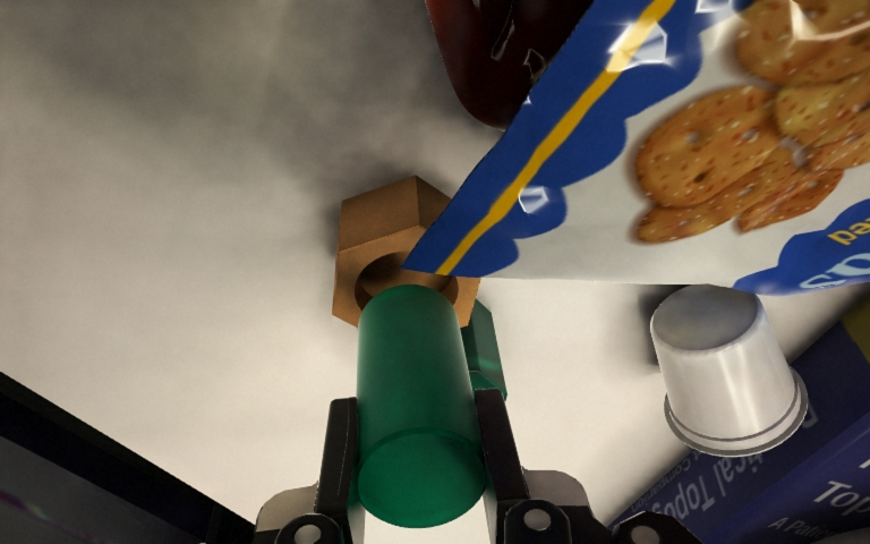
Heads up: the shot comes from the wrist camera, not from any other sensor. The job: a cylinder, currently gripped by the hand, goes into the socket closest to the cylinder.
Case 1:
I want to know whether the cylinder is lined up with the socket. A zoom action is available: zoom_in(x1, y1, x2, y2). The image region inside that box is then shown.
zoom_in(130, 24, 650, 544)
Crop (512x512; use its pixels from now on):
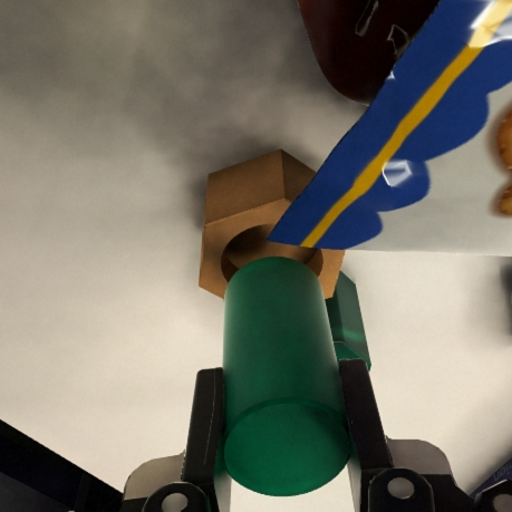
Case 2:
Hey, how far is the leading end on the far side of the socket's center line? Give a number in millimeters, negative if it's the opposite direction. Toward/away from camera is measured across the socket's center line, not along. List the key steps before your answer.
Leading end at (273, 298), socket at (272, 263)
Gap along the axis ≈ 11.3 mm
Pushed straight in, it lands at (272, 272)
Its miss has a component of 8.7 px farther from the camera
Scale that way ≈ 2.36 px/mm
Offset = 8.7 / 2.36 = 3.7 mm
=> 3.7
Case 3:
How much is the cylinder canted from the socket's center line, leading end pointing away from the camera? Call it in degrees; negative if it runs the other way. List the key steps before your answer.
If it were straight, the cylinder would be seen about 45° from end-on
It's seen about 32° from end-on
Its back end leans 45 - 32 = 13° closer to the camera, so its leading end points farther from the camera
=> 13
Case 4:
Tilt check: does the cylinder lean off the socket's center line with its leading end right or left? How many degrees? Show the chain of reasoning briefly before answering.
Leading end at (273, 298)
50 mm back along its center line: (281, 412)
If it were straight, that would be at (280, 444)
The difference has a component of 2.1 px right
At about 4.21 px/mm, that's 2.1 / 4.21 = 0.5 mm
Its back end leans asin(0.5 / 50) = 1° that way, so its leading end points left
=> Left, 1°
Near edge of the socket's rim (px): (270, 223)
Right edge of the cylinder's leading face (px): (323, 295)
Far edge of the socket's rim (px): (273, 300)
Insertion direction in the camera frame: [-0.06, -0.65, 0.76]
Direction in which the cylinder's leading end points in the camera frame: [-0.07, -0.46, 0.88]
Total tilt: 13°
